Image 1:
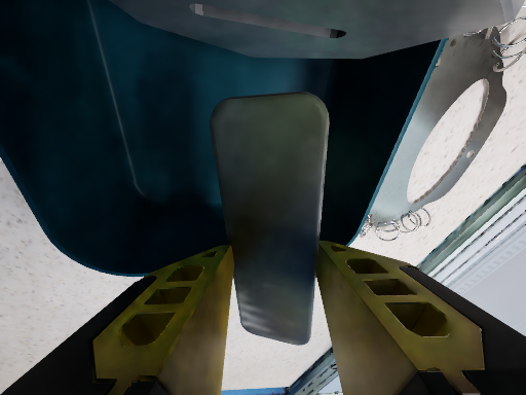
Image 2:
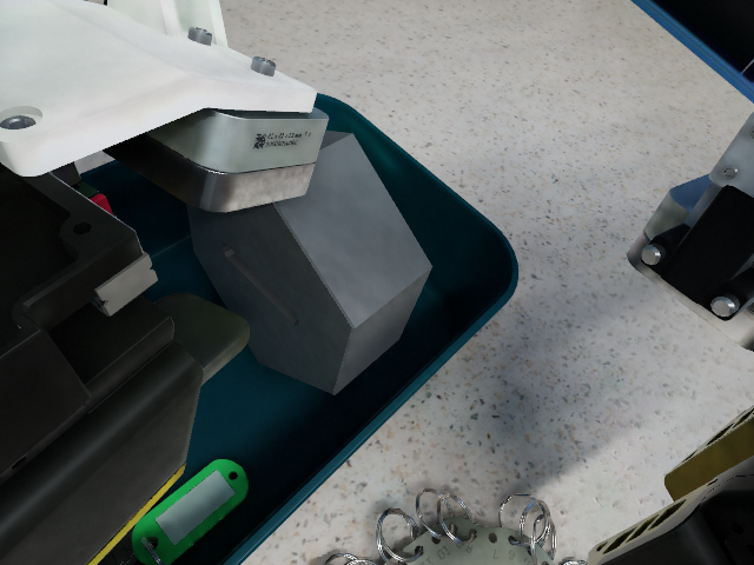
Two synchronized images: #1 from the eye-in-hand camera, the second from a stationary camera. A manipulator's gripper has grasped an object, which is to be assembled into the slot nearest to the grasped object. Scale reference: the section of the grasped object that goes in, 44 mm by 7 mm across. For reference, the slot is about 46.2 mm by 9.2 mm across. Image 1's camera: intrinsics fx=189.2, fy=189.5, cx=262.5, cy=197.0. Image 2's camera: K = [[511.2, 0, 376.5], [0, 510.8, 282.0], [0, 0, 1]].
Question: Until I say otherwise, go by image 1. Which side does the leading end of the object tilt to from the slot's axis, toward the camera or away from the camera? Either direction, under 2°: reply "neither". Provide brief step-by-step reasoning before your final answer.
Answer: Leading end at (264, 94)
50 mm back along its center line: (269, 220)
If it were straight, that would be at (252, 215)
The difference has a component of 4.8 px toward the camera
At about 1.25 px/mm, that's 4.8 / 1.25 = 3.8 mm
Its back end leans asin(3.8 / 50) = 4° that way, so its leading end points away from the camera
So: away
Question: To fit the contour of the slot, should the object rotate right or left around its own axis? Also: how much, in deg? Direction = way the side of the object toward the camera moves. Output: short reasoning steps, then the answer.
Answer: Across its leading end, its midline runs from (219, 98) to (315, 90)
Matched to the slot, that would run from (213, 96) to (312, 92)
So it's rolled about 22° left
So: right, 22°
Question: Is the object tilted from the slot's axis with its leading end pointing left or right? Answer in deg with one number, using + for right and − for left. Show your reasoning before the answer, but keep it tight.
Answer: Leading end at (264, 94)
50 mm back along its center line: (269, 220)
If it were straight, that would be at (252, 215)
The difference has a component of 17.0 px right
At about 2.17 px/mm, that's 17.0 / 2.17 = 7.8 mm
Its back end leans asin(7.8 / 50) = 9° that way, so its leading end points left
So: -9
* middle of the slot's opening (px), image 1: (271, 23)
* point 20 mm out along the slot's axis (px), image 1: (264, 98)
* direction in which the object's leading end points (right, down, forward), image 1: [-0.05, -0.91, -0.41]
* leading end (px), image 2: (218, 308)
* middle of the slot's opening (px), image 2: (259, 283)
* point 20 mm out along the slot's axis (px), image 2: (215, 310)
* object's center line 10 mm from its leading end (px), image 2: (197, 324)
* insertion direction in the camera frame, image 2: [0.68, -0.51, 0.53]
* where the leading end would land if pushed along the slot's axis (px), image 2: (258, 282)
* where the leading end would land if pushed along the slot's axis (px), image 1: (271, 22)
